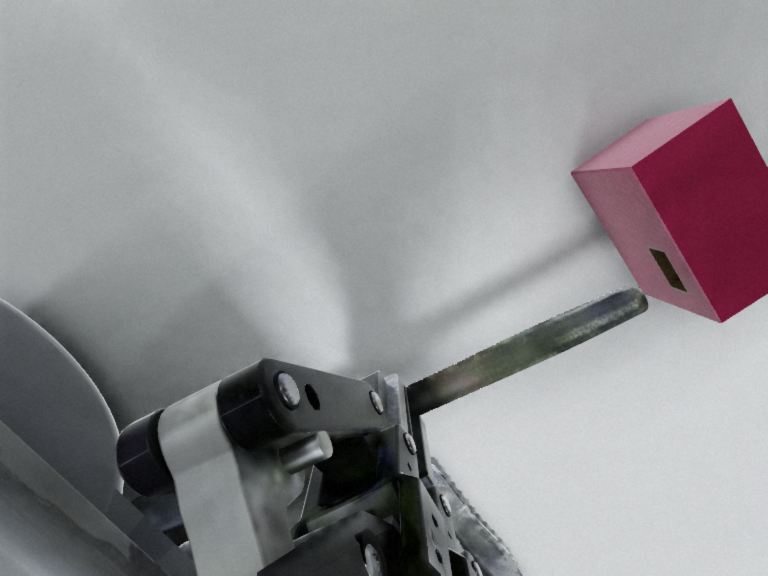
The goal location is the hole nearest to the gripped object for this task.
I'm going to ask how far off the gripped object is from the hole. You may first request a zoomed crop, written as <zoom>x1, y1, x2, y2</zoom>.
<zoom>510, 180, 730, 400</zoom>
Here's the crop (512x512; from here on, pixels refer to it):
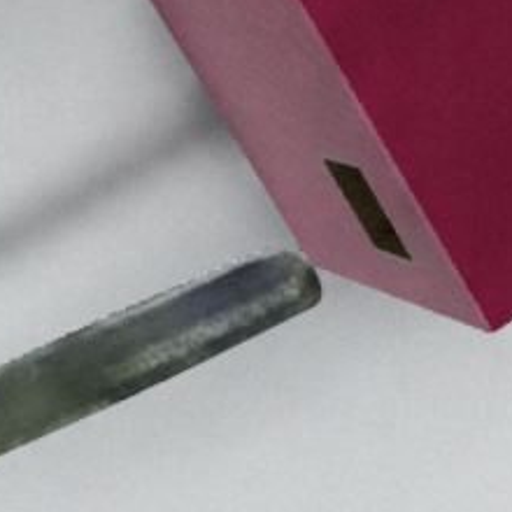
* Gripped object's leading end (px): (309, 268)
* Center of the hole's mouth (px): (366, 209)
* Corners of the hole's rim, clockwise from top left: (321, 157), (357, 165), (414, 262), (376, 249)
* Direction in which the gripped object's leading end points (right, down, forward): [0.89, -0.44, -0.14]
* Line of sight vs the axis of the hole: 70 degrees
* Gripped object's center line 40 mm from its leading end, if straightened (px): (67, 427)
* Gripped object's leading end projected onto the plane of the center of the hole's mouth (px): (368, 229)
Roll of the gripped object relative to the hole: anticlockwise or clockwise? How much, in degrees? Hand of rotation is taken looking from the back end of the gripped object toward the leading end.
Anticlockwise, 26 degrees
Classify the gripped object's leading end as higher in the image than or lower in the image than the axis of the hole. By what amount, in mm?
Lower, 2.4 mm
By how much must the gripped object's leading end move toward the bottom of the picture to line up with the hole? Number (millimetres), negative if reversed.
-2.4
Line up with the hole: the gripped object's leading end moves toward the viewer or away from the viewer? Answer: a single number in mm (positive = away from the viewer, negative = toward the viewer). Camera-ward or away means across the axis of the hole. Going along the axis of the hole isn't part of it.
-4.2
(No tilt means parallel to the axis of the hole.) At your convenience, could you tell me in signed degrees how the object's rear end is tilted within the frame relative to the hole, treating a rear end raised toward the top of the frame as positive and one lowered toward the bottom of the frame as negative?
+9°
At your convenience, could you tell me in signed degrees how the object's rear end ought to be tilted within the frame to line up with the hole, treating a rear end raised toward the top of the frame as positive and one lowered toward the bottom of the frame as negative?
-9°
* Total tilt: 9 degrees
